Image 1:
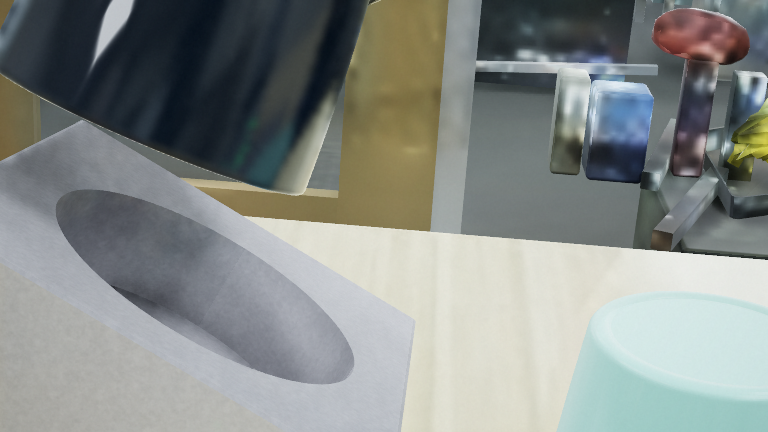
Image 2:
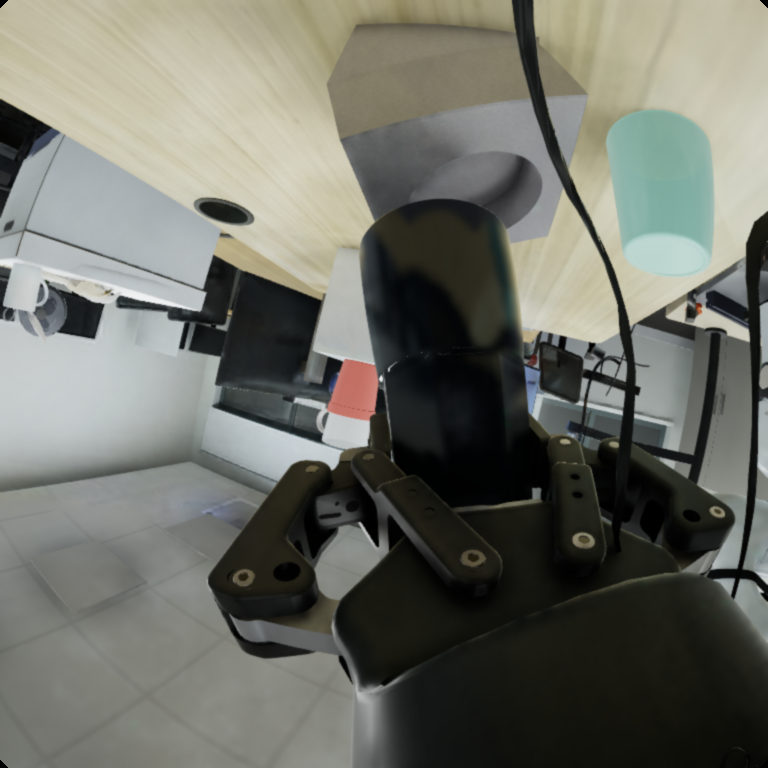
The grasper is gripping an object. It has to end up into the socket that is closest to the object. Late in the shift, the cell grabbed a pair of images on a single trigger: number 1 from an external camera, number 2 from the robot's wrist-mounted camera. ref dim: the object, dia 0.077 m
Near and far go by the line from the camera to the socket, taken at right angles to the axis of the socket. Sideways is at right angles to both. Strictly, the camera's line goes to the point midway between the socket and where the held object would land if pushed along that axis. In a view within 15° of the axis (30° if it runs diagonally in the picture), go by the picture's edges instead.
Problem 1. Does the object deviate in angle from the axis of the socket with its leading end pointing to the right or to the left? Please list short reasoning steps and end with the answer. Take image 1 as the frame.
Leading end at (148, 127)
20 mm back along its center line: (182, 46)
If it were straight, that would be at (191, 52)
The difference has a component of 10.8 px to the left
At about 4.49 px/mm, that's 10.8 / 4.49 = 2.4 mm
Its tail end leans asin(2.4 / 20) = 7° that way, so its leading end points to the right
Answer: Right
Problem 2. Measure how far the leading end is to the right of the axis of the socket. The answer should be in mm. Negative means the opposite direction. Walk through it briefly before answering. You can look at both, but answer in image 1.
Leading end at (148, 127), socket at (209, 282)
Gap along the axis ≈ 24.3 mm
Pushed straight in, it lands at (98, 215)
Its miss has a component of 129.9 px to the left
Scale that way ≈ 4.34 px/mm
Offset = 129.9 / 4.34 = 29.9 mm
Answer: -29.9
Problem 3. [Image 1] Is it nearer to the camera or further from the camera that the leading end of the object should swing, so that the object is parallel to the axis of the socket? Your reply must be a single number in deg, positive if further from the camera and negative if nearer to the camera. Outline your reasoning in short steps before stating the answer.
If it were straight, the object would be seen about 76° from end-on
It's seen about 84° from end-on
Its tail end leans 84 - 76 = 8° further from the camera, so its leading end points nearer to the camera
Answer: 8
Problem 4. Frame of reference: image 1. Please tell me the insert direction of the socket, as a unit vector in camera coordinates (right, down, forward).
[-0.52, 0.83, 0.21]
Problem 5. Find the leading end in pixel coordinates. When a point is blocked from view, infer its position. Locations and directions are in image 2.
(434, 251)
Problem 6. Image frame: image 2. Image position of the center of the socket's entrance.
(476, 203)
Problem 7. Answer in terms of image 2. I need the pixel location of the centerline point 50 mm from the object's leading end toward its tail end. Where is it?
(447, 339)
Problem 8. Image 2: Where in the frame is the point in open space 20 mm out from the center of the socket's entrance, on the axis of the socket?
(488, 232)
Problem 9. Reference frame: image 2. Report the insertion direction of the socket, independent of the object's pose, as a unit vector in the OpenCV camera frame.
[-0.20, -0.95, 0.22]
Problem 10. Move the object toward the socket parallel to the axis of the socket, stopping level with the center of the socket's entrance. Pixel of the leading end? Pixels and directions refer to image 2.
(422, 216)
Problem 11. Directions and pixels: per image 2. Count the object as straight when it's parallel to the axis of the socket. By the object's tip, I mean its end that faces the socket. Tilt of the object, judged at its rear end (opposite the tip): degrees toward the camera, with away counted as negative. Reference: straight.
8°
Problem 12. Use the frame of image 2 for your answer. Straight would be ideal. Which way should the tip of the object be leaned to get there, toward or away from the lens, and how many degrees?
Toward the lens, 8°
